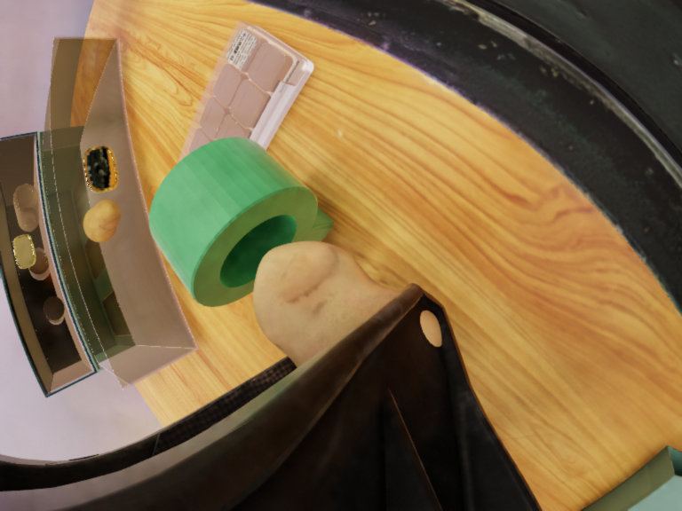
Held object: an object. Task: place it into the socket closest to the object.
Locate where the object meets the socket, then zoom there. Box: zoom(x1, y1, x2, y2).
zoom(90, 130, 390, 430)
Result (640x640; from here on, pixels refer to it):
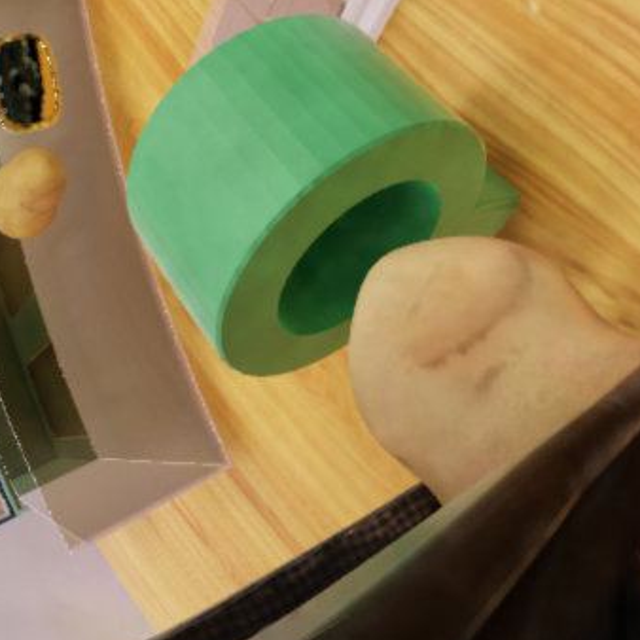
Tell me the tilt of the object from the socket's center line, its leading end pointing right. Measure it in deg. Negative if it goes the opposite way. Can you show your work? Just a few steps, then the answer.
Leading end at [380, 265]
20 mm back along its center line: [483, 370]
If it were straight, that would be at [480, 372]
The difference has a component of 3.1 px right
At about 7.9 px/mm, that's 3.1 / 7.9 = 0.4 mm
Its back end leans asin(0.4 / 20) = 1° that way, so its leading end points left
Answer: -1
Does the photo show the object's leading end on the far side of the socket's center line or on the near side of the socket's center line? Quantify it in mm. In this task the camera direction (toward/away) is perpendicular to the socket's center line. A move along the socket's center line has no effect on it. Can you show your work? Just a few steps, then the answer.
Leading end at [380, 265], socket at [363, 261]
Gap along the axis ≈ 7.8 mm
Pushed straight in, it lands at [345, 226]
Its miss has a component of 37.6 px to the near side
Scale that way ≈ 2.94 px/mm
Offset = 37.6 / 2.94 = 12.8 mm
Answer: near side, 12.8 mm
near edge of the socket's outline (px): [329, 225]
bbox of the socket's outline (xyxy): [277, 180, 441, 335]
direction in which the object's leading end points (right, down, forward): [-0.71, -0.67, 0.22]
